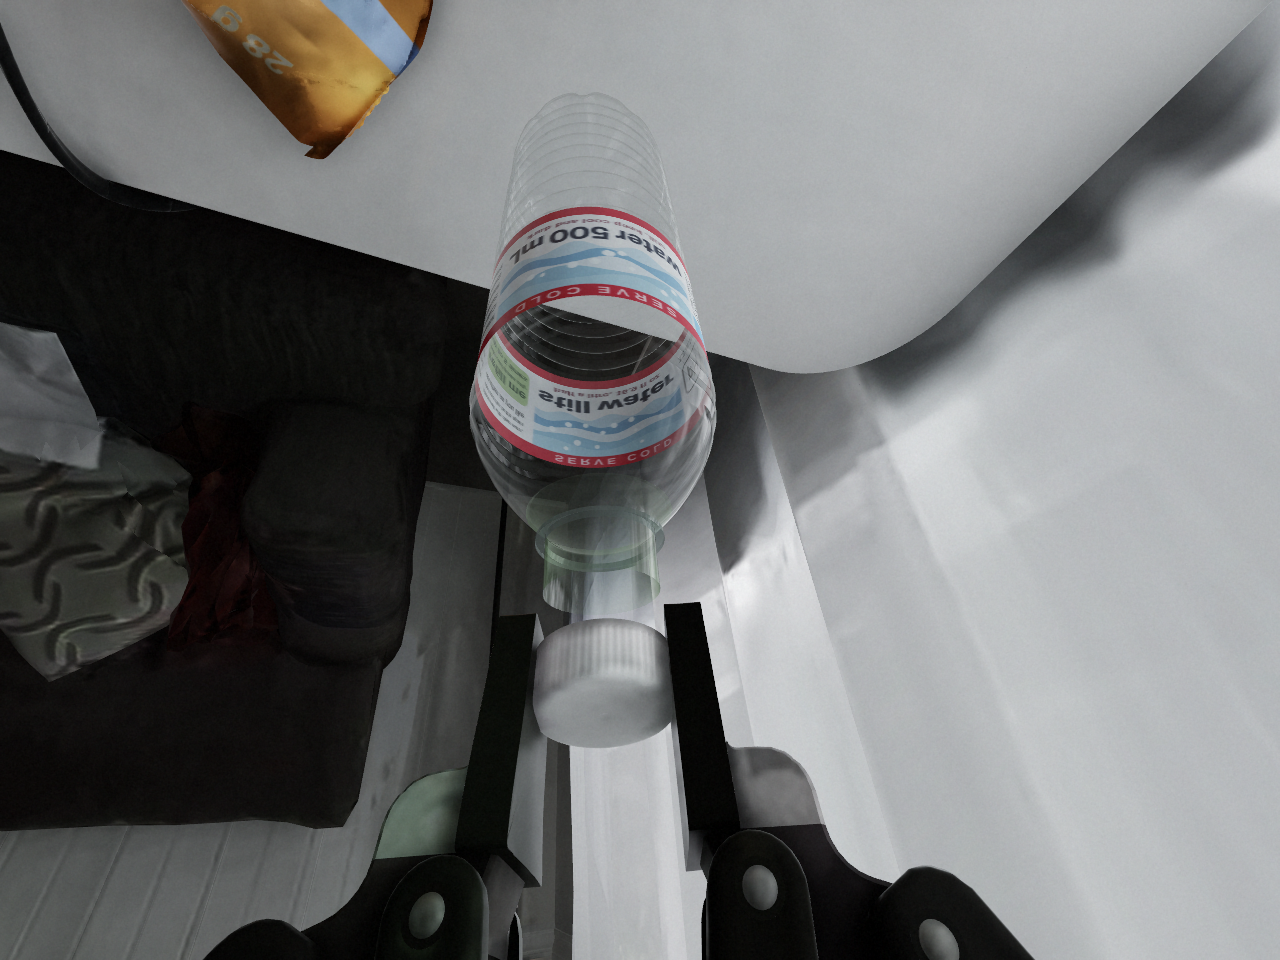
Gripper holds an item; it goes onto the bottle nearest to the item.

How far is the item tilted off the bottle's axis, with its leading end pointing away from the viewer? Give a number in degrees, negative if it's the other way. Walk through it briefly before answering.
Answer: If it were straight, the item would be seen about 75° from end-on
It's seen about 58° from end-on
Its rear end leans 75 - 58 = 17° toward the viewer, so its leading end points away from the viewer
Final answer: +17

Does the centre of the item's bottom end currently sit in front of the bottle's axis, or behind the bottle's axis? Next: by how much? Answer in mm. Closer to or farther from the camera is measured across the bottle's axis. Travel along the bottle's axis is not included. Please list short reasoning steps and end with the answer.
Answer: Leading end at (604, 660), bottle at (600, 545)
Gap along the axis ≈ 23.2 mm
Pushed straight on, it lands at (600, 554)
Its miss has a component of 8.9 px away from the viewer
Scale that way ≈ 2.11 px/mm
Offset = 8.9 / 2.11 = 4.2 mm
Final answer: 4.2 mm behind

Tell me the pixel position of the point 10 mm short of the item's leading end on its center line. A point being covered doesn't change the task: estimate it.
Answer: (604, 710)

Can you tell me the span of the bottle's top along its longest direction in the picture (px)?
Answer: 130

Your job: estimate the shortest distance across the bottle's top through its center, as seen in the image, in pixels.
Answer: 61

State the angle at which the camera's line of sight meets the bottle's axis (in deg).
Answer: 62

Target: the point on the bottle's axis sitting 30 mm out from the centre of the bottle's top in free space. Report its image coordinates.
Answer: (605, 692)

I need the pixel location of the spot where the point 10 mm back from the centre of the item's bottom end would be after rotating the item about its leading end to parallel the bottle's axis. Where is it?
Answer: (606, 716)
